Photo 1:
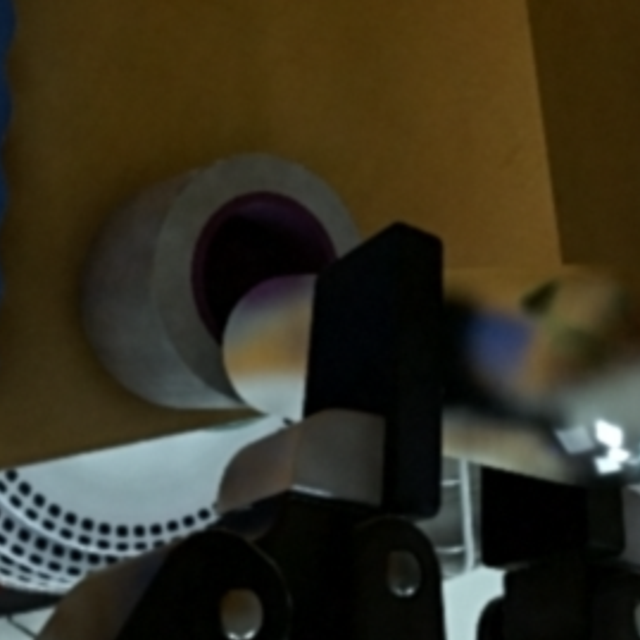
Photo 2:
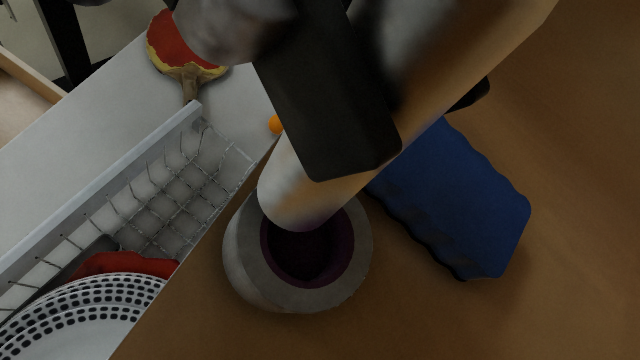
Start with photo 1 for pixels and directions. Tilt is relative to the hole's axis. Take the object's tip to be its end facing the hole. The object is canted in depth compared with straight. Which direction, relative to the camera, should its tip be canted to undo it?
Toward the camera

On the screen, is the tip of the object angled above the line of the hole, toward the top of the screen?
Yes

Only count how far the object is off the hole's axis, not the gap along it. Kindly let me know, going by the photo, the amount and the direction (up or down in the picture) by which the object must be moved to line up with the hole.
Up, 13.3 mm

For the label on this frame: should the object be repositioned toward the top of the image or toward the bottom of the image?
Top

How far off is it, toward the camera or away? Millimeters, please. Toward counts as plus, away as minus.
+5.1 mm

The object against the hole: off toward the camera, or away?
toward the camera
